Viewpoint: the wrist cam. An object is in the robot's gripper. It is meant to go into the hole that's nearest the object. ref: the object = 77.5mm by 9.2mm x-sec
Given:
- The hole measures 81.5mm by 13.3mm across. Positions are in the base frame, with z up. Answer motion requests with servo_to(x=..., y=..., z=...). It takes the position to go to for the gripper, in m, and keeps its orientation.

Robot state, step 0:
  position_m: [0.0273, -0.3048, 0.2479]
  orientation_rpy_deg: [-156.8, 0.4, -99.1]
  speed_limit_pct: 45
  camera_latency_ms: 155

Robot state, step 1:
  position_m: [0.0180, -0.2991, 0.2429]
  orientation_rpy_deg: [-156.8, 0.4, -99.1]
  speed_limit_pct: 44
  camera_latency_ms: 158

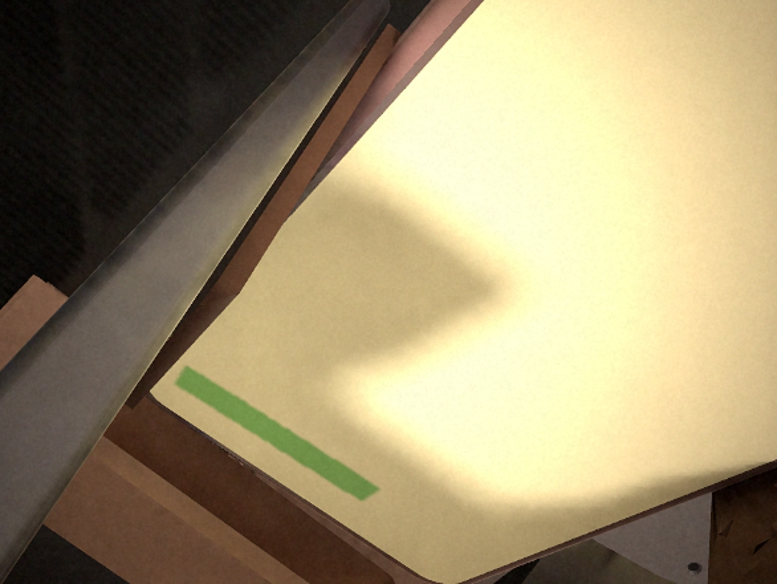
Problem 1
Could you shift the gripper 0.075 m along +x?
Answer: servo_to(x=0.0930, y=-0.2991, z=0.2429)
